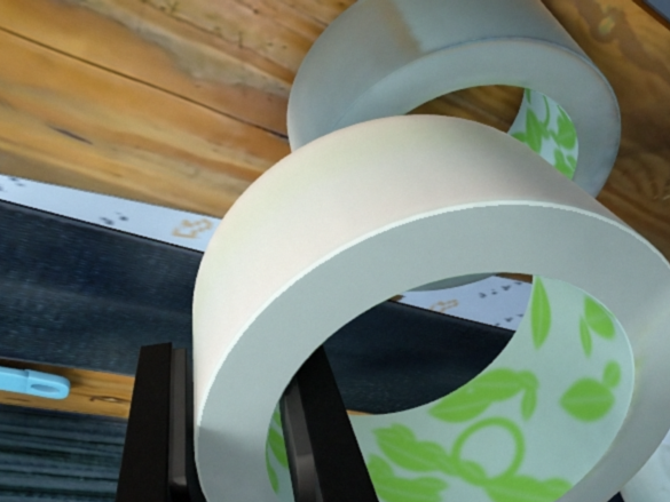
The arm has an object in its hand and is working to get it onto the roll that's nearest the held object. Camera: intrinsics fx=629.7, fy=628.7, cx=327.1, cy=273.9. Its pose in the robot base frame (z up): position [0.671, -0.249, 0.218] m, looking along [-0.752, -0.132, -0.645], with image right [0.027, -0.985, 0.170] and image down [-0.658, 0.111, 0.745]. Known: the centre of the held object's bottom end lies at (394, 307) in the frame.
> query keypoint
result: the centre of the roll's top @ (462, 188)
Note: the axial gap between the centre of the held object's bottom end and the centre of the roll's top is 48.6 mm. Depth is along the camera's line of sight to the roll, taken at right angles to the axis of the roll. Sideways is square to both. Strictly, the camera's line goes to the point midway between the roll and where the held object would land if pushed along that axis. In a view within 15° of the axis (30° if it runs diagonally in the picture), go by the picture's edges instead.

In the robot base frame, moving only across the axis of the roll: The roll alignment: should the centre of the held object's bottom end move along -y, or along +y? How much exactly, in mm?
-y, 35 mm
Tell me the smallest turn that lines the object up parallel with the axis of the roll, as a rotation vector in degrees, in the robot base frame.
[0, -17, 0]
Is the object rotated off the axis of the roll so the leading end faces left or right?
Left
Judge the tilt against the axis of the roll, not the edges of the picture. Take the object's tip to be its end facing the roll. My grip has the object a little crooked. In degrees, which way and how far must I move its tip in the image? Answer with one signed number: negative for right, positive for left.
-7°
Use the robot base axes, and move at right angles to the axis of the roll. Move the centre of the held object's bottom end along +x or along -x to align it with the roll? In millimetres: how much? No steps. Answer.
-x, 4 mm
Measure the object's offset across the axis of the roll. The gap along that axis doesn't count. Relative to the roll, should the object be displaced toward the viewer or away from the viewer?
Away from the viewer
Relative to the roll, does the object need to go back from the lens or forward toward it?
Back from the lens, 18 mm.
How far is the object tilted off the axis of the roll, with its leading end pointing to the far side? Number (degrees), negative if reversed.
15
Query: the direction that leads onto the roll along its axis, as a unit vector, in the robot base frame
[0.00, 0.00, -1.00]
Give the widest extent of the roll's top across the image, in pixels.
336 px
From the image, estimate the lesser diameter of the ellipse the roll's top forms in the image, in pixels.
227 px
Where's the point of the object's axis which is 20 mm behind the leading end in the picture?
(416, 355)
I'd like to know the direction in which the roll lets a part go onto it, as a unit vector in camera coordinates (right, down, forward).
[-0.17, -0.74, 0.65]
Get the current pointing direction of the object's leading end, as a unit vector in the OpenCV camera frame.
[-0.18, -0.52, 0.83]
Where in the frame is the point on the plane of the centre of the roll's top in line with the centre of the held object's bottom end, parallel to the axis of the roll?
(358, 188)
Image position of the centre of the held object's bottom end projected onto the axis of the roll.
(516, 302)
